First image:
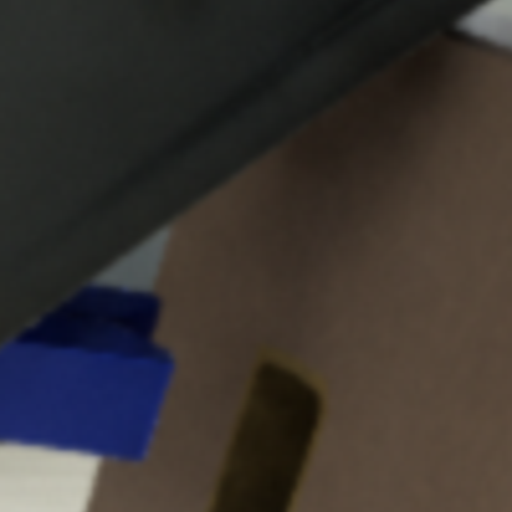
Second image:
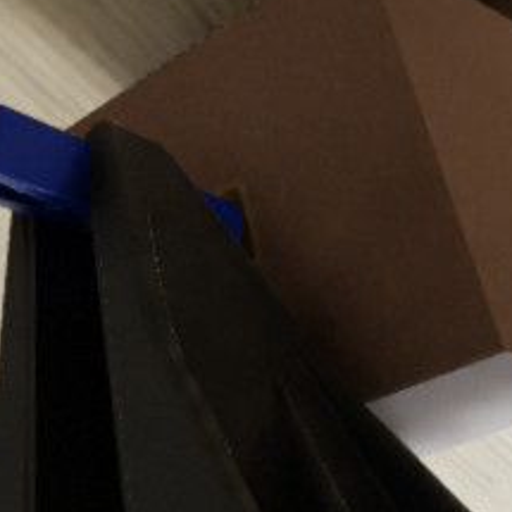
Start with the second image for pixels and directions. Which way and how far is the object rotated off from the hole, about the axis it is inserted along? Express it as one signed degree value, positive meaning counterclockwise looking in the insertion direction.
-18°

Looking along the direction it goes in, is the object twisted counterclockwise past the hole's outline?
No.

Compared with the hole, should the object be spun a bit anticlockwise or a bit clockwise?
anticlockwise

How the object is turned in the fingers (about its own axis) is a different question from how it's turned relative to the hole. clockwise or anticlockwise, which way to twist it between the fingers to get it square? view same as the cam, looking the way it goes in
anticlockwise

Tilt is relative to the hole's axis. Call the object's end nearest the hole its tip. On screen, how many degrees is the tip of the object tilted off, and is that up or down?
5°, down

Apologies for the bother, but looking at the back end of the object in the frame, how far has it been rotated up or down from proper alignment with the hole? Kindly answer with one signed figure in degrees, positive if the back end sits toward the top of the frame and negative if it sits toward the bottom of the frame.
+5°

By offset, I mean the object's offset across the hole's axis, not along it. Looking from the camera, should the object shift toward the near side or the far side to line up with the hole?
Far side
